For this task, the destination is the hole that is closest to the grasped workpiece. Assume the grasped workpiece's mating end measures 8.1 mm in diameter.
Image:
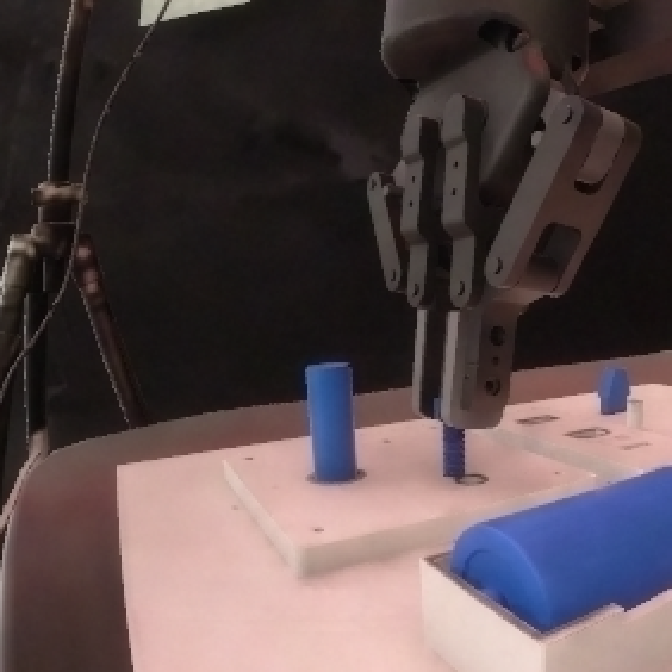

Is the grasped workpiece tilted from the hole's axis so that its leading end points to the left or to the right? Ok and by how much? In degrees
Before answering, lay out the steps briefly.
Leading end at [453, 474]
10 mm back along its center line: [453, 446]
If it were straight, that would be at [453, 447]
The difference has a component of 0.6 px to the right
At about 2.87 px/mm, that's 0.6 / 2.87 = 0.2 mm
Its rear end leans asin(0.2 / 10) = 1° that way, so its leading end points to the left
Final answer: 1° left

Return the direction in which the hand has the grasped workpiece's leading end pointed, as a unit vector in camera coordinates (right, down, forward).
[0.01, 0.98, 0.19]

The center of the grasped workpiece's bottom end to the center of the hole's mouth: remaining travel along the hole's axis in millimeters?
1.2 mm

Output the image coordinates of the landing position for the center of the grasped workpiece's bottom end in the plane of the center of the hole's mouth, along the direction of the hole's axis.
[453, 477]

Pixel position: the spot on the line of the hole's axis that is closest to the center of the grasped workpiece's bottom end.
[470, 475]
